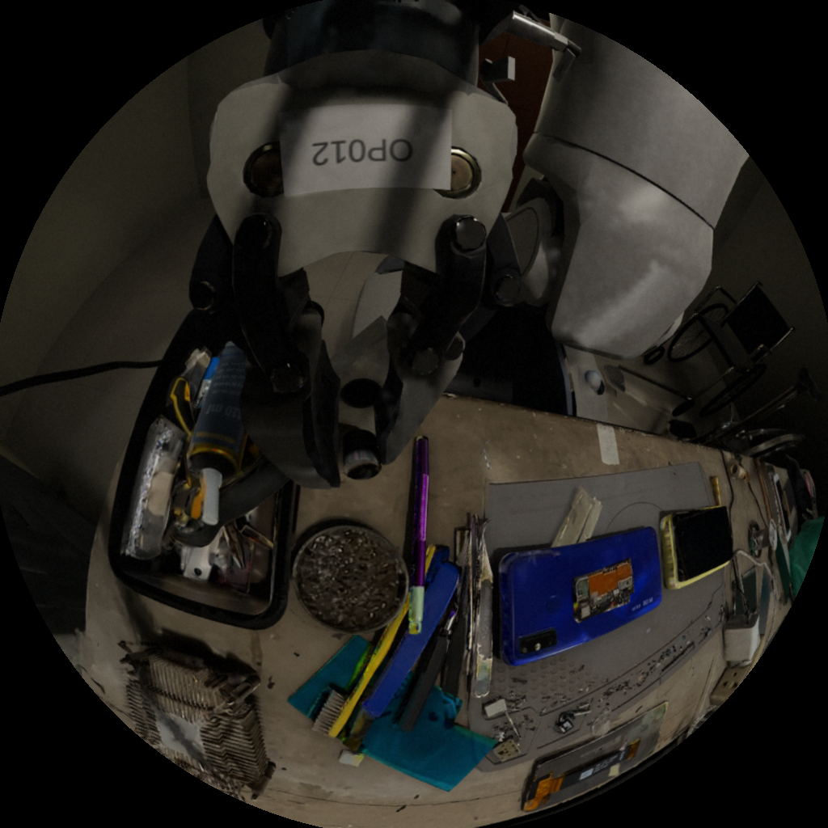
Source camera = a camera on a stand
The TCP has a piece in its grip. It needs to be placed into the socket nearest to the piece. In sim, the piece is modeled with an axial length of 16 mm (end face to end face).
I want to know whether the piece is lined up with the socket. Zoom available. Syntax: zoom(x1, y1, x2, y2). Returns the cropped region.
zoom(270, 320, 450, 500)
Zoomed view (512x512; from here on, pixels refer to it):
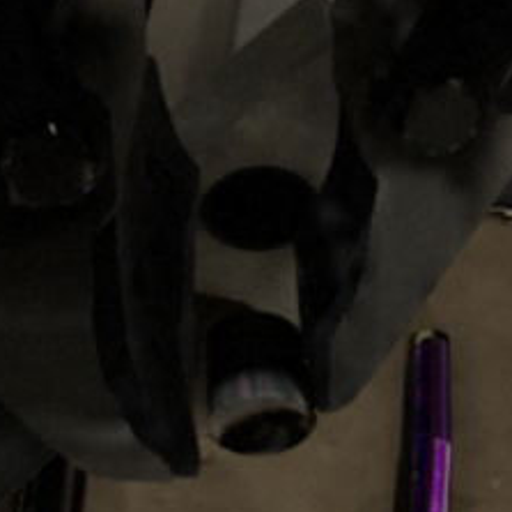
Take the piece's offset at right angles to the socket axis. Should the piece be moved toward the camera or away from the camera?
away from the camera
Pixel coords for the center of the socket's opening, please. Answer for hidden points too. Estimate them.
(260, 210)
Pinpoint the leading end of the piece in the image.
(252, 342)
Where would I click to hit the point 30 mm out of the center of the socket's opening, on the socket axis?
(274, 337)
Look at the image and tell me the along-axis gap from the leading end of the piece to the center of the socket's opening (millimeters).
34 mm
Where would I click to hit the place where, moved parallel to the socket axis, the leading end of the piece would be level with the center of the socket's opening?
(240, 195)
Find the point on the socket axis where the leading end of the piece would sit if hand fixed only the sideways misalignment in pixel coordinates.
(276, 357)
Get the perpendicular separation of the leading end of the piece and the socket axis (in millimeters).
5 mm
